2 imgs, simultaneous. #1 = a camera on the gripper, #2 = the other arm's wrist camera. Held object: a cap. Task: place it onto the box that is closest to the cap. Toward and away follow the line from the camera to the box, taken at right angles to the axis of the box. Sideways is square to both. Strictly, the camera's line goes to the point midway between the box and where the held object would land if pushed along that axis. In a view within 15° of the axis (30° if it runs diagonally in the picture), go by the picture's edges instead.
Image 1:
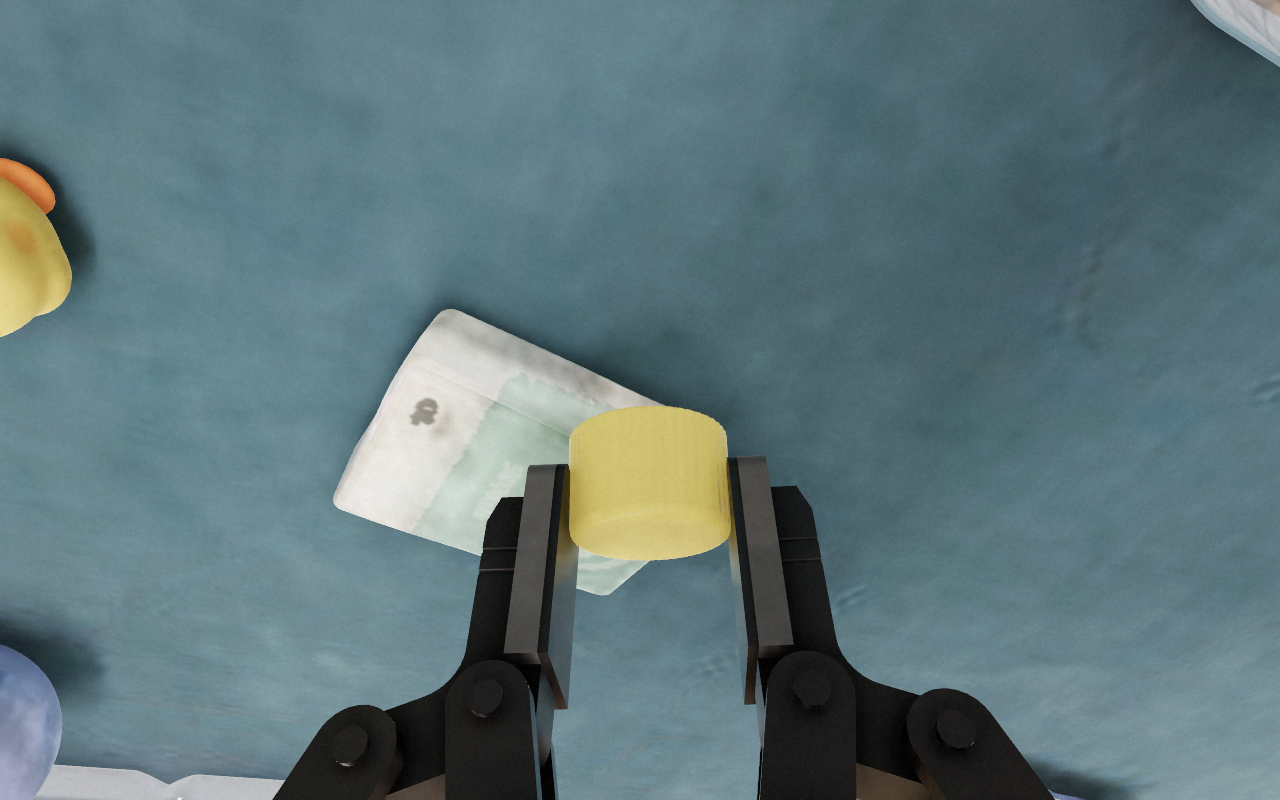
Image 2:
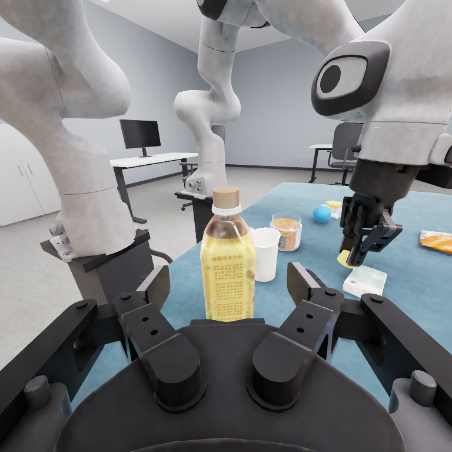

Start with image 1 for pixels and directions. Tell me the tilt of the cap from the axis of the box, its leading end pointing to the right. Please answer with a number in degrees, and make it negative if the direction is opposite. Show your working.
Leading end at x=647, y=439
10 mm back along its center line: x=649, y=488
If it were straight, that would be at x=648, y=479
The difference has a component of 2.3 px to the right
At about 5.41 px/mm, that's 2.3 / 5.41 = 0.4 mm
Its rear end leans asin(0.4 / 10) = 2° that way, so its leading end points to the left
Answer: -2

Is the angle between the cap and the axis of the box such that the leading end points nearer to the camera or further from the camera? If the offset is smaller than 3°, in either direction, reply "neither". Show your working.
If it were straight, the cap would be seen about 46° from end-on
It's seen about 66° from end-on
Its rear end leans 66 - 46 = 20° further from the camera, so its leading end points nearer to the camera
Answer: nearer

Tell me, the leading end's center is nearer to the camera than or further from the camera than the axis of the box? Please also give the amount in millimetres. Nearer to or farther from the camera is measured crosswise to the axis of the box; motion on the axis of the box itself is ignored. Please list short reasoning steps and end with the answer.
Image 1: leading end at x=647, y=439, box at x=524, y=502
Image 2: leading end at x=345, y=262, box at x=366, y=277
Let g be the gap along the axis, d the offset away from image 1's camera, and s the offset to the right in image 1
s ≈ 24.6 mm
In image 1 it looks -14.3 mm out along the axis: 0.77 g + 0.63 d - 0.06 s = -14.3
In image 2 it looks -37.2 mm across the axis (right is positive): 0.91 d - 0.41 s = -37.2
Solving: g = 7.7 mm, d = -29.8 mm
Answer: nearer, 29.8 mm

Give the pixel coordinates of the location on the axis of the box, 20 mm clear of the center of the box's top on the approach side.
x=515, y=578

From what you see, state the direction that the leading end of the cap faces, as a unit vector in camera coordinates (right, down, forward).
[-0.02, -0.89, 0.45]

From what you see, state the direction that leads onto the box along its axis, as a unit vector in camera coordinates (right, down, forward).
[-0.01, -0.68, 0.73]

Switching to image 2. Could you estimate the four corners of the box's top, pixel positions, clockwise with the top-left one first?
x=355, y=262, x=388, y=273, x=380, y=295, x=344, y=281

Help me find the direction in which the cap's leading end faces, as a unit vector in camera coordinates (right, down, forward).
[-0.31, 0.84, 0.44]

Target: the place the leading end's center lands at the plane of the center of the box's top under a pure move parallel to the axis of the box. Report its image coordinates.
x=344, y=266

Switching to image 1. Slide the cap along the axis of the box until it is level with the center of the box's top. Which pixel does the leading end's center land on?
x=647, y=412
